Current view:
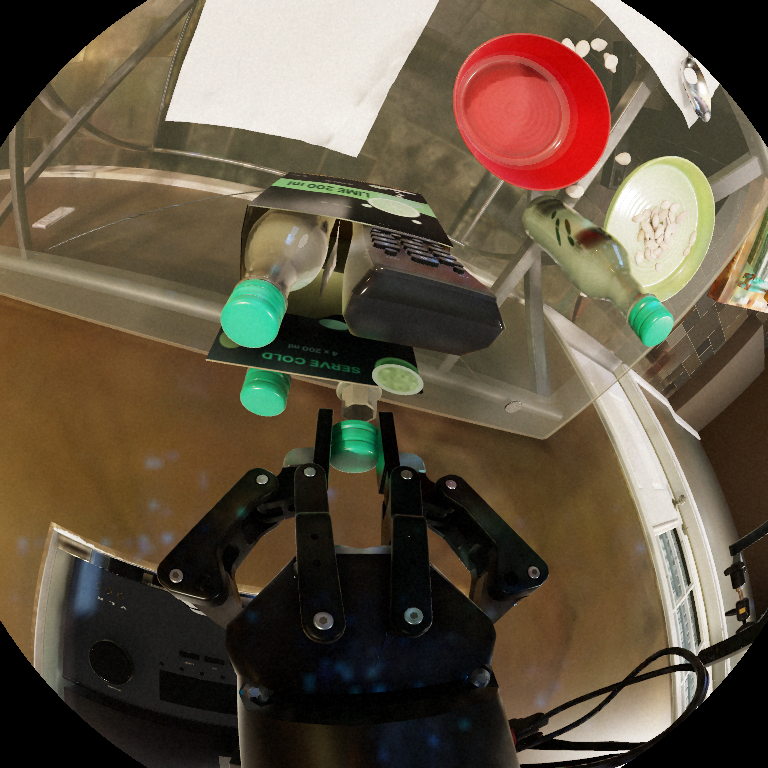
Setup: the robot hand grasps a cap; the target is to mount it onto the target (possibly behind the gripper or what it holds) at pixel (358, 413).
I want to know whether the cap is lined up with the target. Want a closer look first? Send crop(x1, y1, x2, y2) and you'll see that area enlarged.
crop(300, 390, 410, 500)
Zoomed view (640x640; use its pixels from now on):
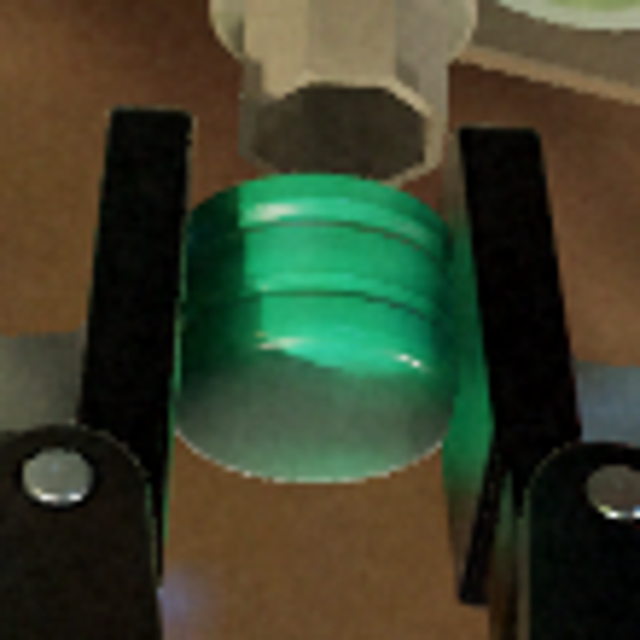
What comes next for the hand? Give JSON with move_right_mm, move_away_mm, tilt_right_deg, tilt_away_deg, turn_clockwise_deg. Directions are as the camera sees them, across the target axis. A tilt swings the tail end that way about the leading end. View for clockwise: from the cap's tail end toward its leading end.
{"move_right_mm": 2.4, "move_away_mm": 1.0, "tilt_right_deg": -1, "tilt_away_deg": 2, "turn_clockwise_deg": 0}
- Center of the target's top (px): (341, 137)
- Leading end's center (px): (313, 255)
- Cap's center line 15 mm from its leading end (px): (313, 405)
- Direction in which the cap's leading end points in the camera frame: [-0.06, -0.73, 0.68]
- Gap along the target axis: 0.0136 m
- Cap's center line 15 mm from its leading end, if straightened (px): (310, 407)
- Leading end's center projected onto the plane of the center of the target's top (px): (316, 130)
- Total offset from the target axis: 0.0026 m
